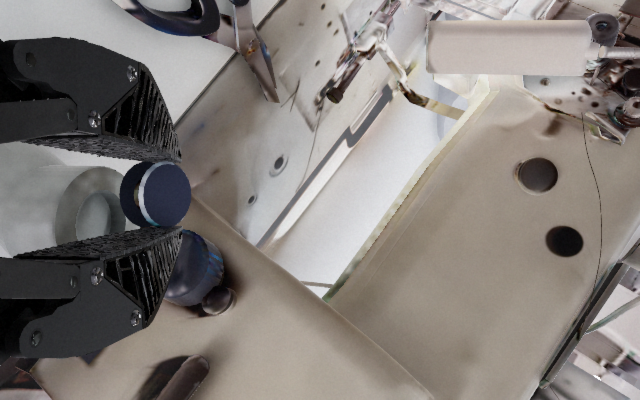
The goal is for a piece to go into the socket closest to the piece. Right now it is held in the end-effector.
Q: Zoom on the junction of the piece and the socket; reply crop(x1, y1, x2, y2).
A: crop(40, 100, 240, 300)
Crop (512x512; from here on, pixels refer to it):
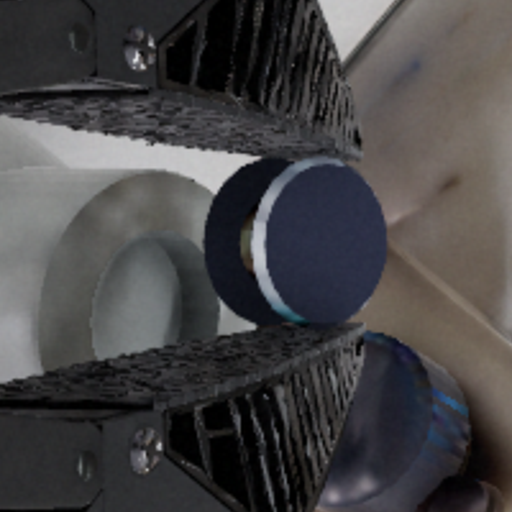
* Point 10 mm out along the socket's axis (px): (210, 319)
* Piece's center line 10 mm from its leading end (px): (314, 243)
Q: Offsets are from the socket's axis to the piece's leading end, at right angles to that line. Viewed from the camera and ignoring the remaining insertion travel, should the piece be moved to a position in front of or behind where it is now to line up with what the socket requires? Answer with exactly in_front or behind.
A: in_front
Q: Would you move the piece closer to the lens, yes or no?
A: Yes
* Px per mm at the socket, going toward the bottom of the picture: 6.4
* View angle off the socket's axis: 46 deg
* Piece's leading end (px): (269, 241)
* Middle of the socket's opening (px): (159, 316)
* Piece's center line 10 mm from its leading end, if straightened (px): (323, 243)
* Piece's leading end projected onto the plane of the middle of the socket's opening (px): (172, 238)
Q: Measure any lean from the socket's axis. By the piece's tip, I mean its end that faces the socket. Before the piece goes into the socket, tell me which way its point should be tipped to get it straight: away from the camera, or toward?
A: Toward
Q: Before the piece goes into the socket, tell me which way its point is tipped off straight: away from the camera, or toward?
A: Away
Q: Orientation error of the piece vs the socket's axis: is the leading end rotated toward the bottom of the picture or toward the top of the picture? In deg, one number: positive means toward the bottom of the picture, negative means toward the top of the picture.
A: 0
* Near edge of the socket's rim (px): (89, 315)
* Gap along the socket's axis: 18.8 mm
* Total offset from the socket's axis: 12.5 mm
